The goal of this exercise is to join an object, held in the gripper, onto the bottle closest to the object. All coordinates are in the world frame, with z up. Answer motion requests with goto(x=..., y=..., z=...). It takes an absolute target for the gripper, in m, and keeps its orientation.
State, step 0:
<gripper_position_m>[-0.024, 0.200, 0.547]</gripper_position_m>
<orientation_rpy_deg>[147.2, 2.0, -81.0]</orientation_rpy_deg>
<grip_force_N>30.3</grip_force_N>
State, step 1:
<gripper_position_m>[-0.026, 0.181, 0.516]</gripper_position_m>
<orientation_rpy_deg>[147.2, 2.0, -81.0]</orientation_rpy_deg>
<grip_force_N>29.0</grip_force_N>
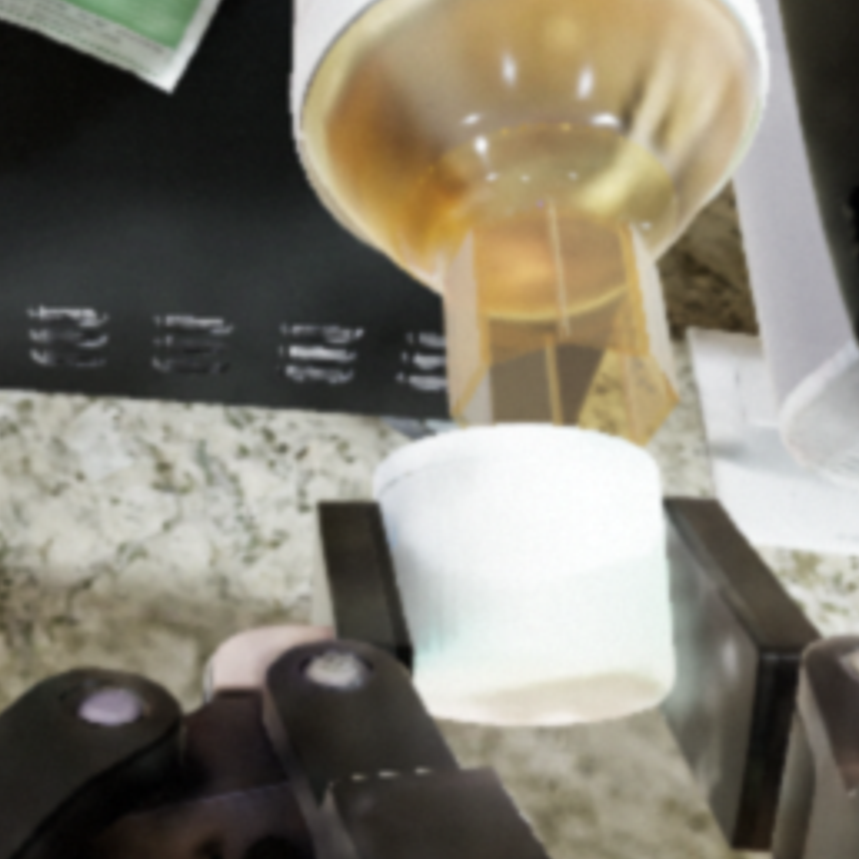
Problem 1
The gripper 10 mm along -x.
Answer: goto(x=-0.036, y=0.181, z=0.516)

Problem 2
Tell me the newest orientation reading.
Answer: [147.2, 2.0, -81.0]
